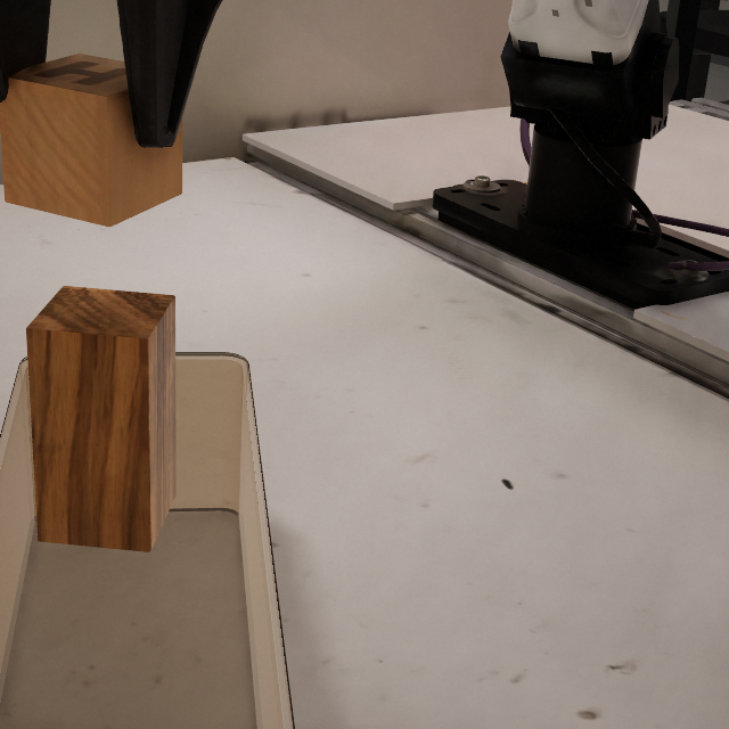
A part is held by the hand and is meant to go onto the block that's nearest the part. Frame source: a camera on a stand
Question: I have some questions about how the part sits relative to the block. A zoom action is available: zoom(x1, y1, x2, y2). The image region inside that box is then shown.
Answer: zoom(0, 40, 450, 490)
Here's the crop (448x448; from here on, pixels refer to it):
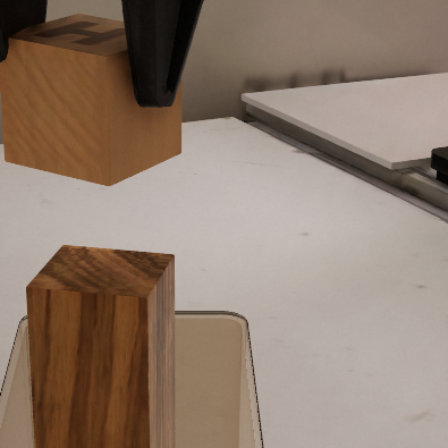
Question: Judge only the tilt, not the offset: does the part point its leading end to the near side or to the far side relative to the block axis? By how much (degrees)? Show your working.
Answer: If it were straight, the part would be seen about 73° from end-on
It's seen about 71° from end-on
Its tail end leans 73 - 71 = 2° to the near side, so its leading end points to the far side
Answer: Far side, 2 deg
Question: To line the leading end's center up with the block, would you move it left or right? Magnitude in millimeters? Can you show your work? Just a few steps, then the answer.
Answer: Leading end at (95, 158), block at (103, 269)
Gap along the axis ≈ 27.9 mm
Pushed straight on, it lands at (98, 267)
Its miss has a component of 4.8 px left
Scale that way ≈ 4.18 px/mm
Offset = 4.8 / 4.18 = 1.1 mm
Answer: Right, 1.1 mm
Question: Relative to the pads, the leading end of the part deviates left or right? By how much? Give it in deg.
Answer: 0 deg
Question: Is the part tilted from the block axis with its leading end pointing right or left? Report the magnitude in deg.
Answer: 0 deg
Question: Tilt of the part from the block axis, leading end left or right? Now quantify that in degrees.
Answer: 0 deg
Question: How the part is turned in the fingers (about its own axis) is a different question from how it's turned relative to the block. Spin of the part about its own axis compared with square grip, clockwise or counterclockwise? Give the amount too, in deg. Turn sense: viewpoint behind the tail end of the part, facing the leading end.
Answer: Clockwise, 13 deg
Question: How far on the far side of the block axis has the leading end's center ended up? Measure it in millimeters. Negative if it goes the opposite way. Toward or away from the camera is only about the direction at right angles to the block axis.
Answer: +1.1
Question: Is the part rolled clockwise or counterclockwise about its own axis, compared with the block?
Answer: Clockwise
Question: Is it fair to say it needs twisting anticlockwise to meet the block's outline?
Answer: Yes
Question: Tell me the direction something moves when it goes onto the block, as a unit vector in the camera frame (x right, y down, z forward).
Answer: [-0.06, 0.91, 0.41]
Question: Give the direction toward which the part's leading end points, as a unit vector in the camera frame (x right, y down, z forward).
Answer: [-0.06, 0.90, 0.43]
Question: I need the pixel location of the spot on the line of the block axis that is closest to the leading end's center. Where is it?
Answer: (100, 159)
